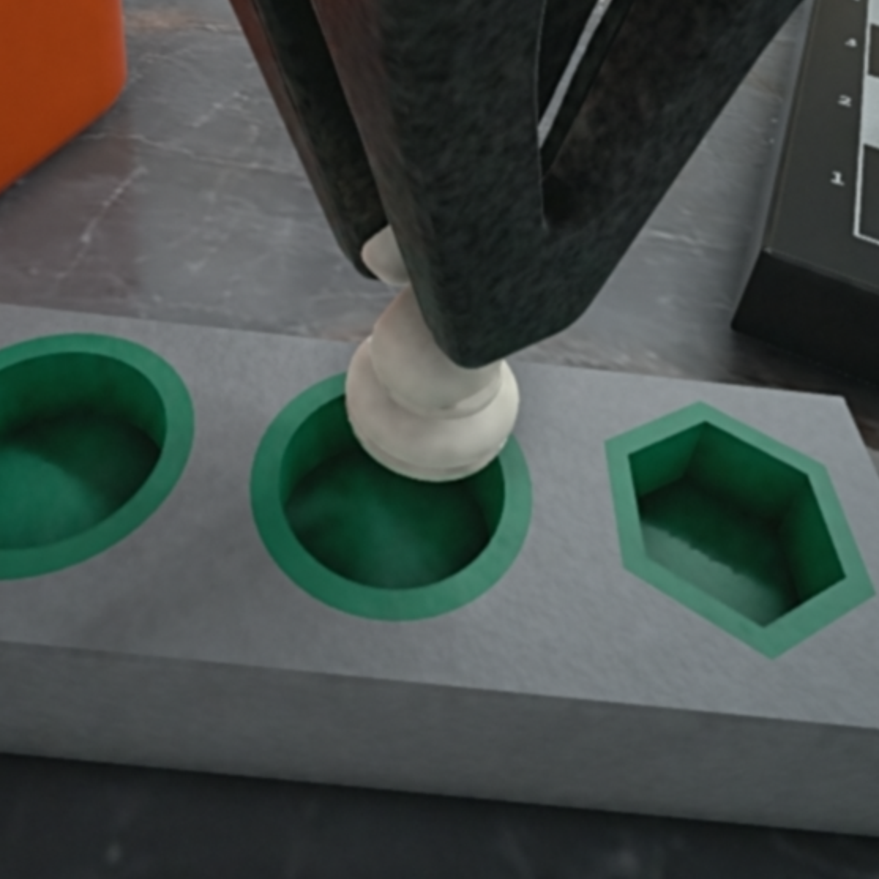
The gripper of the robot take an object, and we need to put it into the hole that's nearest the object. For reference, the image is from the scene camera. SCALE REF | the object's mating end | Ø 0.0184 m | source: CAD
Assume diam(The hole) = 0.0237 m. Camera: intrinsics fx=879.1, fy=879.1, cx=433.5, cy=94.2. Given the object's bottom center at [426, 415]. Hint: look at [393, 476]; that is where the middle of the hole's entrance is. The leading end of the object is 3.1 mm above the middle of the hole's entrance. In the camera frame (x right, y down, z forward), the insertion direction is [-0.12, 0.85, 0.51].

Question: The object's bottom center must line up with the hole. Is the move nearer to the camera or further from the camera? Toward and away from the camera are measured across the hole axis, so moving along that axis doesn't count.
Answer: nearer
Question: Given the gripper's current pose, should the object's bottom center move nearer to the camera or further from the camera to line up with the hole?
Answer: nearer
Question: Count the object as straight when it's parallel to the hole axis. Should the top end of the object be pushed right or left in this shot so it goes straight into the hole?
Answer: Left.
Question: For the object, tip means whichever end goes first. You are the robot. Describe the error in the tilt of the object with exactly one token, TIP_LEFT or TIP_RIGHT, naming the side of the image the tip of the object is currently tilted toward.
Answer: TIP_LEFT
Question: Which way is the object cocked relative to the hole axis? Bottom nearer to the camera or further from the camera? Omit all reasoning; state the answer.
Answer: nearer
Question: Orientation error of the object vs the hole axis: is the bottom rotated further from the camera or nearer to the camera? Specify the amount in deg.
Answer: 3 degrees nearer
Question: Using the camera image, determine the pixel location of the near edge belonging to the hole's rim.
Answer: [374, 587]
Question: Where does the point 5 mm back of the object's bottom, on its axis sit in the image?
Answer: [434, 382]
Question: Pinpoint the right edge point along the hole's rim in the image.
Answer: [505, 496]
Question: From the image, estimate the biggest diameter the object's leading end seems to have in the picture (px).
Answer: 165
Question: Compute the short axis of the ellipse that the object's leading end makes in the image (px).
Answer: 128
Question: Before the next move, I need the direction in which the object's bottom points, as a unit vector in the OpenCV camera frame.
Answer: [-0.17, 0.87, 0.47]
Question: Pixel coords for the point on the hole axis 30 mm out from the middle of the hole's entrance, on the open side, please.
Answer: [425, 260]
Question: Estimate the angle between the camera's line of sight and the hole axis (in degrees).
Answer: 36
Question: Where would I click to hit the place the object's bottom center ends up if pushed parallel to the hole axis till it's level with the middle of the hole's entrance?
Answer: [423, 433]
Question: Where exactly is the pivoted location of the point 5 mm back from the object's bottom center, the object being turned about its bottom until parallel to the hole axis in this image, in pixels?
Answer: [431, 383]
